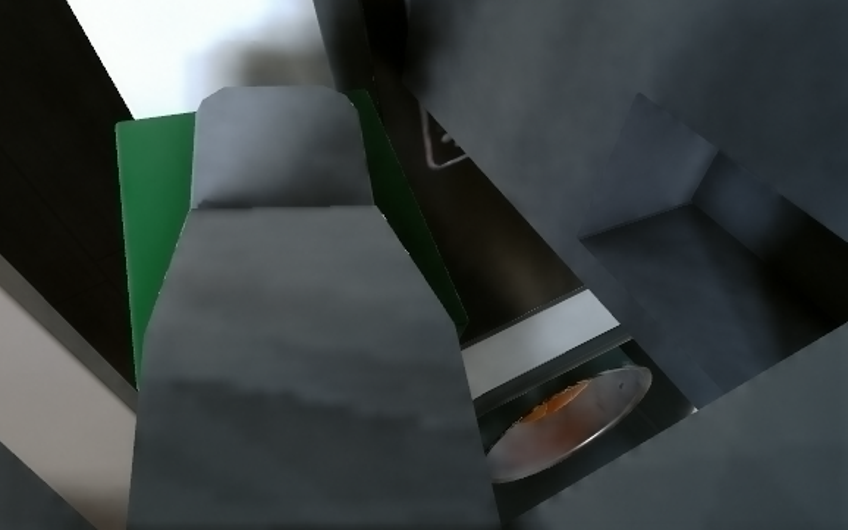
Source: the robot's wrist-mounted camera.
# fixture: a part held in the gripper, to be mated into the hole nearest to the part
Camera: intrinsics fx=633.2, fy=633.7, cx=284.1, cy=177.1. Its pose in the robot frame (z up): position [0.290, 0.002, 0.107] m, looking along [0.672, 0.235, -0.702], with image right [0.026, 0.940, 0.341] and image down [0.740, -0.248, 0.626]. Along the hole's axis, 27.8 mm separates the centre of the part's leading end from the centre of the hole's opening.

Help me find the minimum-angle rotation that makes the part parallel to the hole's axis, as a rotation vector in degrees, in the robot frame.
[-7, 0, 1]
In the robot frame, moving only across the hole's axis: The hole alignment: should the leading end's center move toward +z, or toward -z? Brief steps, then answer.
Move toward the bottom of the picture ≈ 16.7 mm, along [0.53, 0.00, 0.85]
Move away from the viewer ≈ -22.3 mm, along [0.85, 0.00, -0.53]
z: 16.7 × 0.85 + -22.3 × -0.53 = 26.0 mm
=> +z
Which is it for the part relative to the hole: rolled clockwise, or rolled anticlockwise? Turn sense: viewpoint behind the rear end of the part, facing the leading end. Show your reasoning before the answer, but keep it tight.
Across its leading end, its midline runs from [356, 146] to [444, 368]
Matched to the hole, that would run from [354, 159] to [449, 356]
So it's rolled about 9° clockwise
=> Clockwise
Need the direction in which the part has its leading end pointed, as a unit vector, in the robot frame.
[0.03, 0.99, 0.12]
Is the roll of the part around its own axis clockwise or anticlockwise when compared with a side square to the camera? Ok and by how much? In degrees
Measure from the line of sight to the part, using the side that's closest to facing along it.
31° anticlockwise
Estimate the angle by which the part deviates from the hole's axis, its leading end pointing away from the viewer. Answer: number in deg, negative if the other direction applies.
-2
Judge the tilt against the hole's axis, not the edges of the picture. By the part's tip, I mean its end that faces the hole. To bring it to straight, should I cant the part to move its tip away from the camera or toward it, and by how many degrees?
Tip away from the camera, 2°
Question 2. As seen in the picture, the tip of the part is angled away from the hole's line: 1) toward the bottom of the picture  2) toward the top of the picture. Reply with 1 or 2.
1
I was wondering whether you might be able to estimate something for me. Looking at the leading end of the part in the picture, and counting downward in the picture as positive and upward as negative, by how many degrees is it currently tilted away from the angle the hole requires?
+7°
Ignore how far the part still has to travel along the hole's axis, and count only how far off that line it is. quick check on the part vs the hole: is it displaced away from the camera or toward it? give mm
away from the camera, 22.3 mm
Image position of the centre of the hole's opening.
[720, 276]
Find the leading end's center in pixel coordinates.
[394, 243]
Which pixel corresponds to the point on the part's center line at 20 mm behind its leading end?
[259, 267]
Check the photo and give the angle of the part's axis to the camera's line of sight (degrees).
72
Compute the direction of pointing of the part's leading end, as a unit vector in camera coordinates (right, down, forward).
[0.97, -0.15, 0.17]
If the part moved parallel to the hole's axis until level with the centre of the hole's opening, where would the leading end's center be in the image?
[555, 194]
